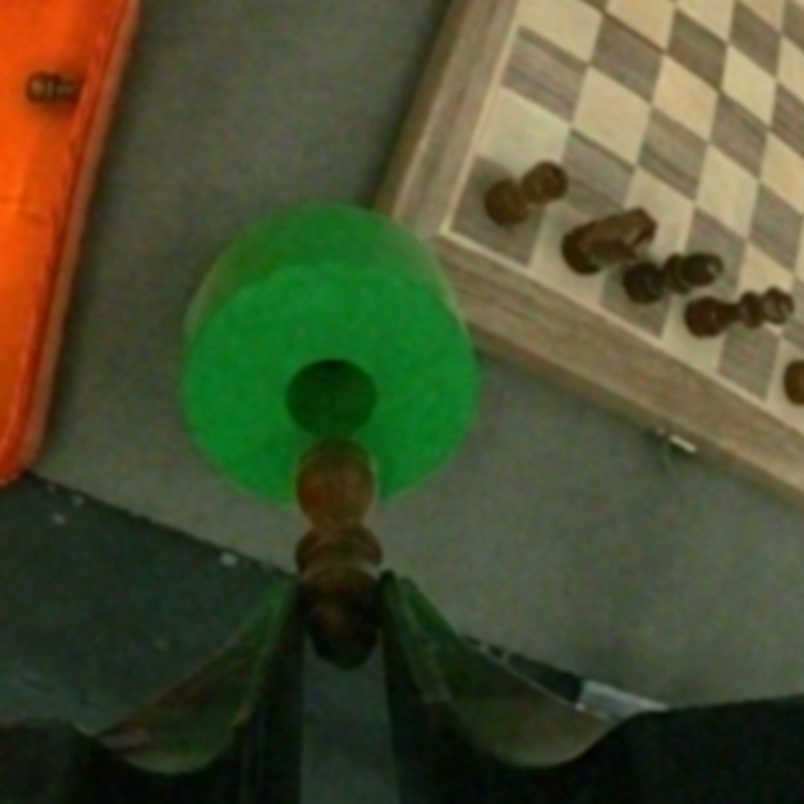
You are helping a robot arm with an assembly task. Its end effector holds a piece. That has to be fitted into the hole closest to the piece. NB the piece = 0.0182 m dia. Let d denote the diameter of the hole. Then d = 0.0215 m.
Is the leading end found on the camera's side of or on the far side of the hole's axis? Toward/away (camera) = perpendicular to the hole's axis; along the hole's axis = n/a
far side

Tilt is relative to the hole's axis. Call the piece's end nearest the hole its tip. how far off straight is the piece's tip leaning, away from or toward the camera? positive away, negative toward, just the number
+4°

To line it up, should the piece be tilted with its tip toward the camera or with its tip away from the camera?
Tilt it 4° with its tip toward the camera.

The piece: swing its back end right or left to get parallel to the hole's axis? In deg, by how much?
1 degree right

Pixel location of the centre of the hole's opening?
(331, 398)

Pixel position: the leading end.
(335, 469)

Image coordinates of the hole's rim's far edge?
(333, 436)

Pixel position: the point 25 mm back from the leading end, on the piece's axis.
(338, 540)

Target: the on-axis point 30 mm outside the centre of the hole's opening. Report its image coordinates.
(336, 481)

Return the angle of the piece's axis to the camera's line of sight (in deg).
35

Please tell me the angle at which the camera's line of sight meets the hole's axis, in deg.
34

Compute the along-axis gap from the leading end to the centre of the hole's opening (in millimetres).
15.2

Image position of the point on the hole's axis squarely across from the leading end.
(333, 437)

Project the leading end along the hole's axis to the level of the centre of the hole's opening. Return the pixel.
(332, 429)

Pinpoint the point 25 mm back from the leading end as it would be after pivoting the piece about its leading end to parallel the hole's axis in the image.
(340, 547)
